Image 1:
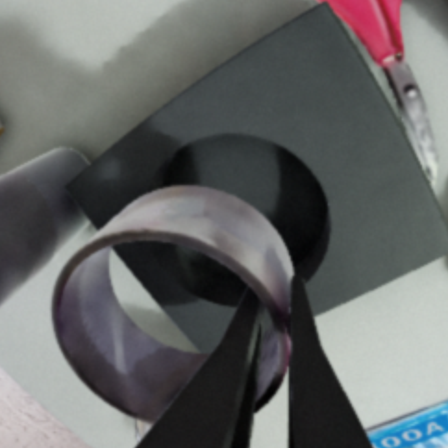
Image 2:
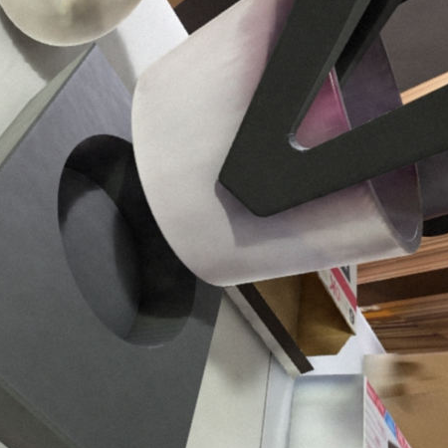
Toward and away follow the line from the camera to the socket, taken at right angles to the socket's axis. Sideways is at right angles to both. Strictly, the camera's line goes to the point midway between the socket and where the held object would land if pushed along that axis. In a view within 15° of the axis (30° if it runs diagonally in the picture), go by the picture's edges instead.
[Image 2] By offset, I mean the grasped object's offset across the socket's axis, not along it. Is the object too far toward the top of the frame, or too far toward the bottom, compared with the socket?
Too far toward the top
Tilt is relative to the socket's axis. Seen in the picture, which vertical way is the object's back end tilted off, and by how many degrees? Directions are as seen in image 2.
Down, 1.6°
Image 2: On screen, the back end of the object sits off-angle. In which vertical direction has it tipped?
Down
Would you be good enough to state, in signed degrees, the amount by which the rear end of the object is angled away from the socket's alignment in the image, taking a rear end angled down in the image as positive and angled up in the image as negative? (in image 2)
+1.6°
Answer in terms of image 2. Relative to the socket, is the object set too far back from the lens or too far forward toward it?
Too far back from the lens, 14 mm.
